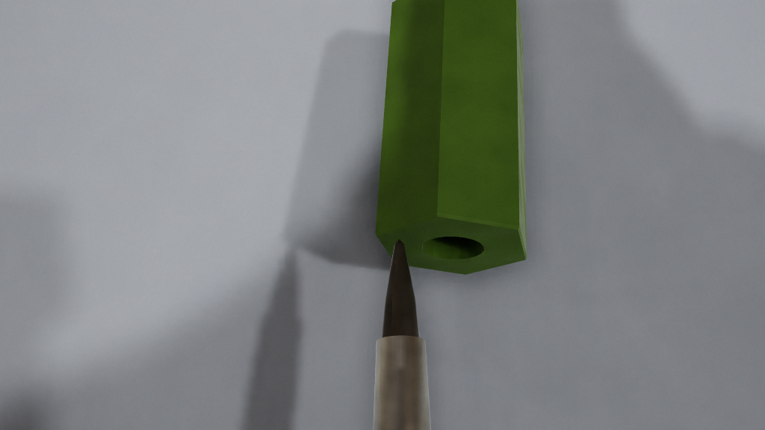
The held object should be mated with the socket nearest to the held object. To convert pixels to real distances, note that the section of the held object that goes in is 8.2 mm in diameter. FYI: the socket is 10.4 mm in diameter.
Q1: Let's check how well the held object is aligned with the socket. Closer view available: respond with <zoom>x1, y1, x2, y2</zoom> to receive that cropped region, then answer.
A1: <zoom>240, 100, 570, 430</zoom>
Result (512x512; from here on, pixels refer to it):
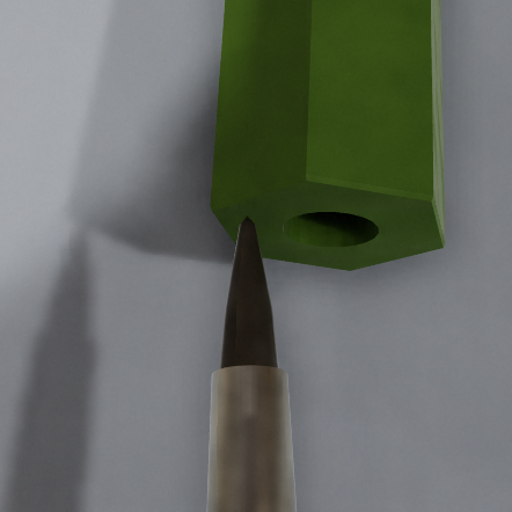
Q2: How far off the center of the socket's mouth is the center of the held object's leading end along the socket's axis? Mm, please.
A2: 1.2 mm
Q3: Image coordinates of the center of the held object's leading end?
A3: (247, 215)
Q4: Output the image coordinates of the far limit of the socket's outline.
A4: (328, 247)
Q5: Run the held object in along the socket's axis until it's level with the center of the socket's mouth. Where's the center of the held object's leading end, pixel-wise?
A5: (247, 205)
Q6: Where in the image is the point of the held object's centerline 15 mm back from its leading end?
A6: (249, 356)
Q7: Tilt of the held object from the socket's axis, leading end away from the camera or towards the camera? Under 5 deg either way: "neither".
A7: neither
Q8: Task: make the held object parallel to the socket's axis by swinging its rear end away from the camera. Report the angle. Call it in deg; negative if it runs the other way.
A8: -1
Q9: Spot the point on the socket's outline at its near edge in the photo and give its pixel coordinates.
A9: (332, 211)
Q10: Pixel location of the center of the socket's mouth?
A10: (330, 230)
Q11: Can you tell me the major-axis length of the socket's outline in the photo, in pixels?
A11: 96 px
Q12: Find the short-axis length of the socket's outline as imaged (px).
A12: 35 px
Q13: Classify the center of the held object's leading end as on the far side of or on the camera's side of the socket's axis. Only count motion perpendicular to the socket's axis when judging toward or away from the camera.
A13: Camera's side
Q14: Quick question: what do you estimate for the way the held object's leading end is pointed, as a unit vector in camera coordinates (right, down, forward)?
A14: [0.00, -0.92, 0.39]
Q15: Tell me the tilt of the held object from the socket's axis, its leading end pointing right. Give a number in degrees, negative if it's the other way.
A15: -4
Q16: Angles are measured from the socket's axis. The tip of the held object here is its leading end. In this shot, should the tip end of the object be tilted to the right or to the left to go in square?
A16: It should be tilted to the right.
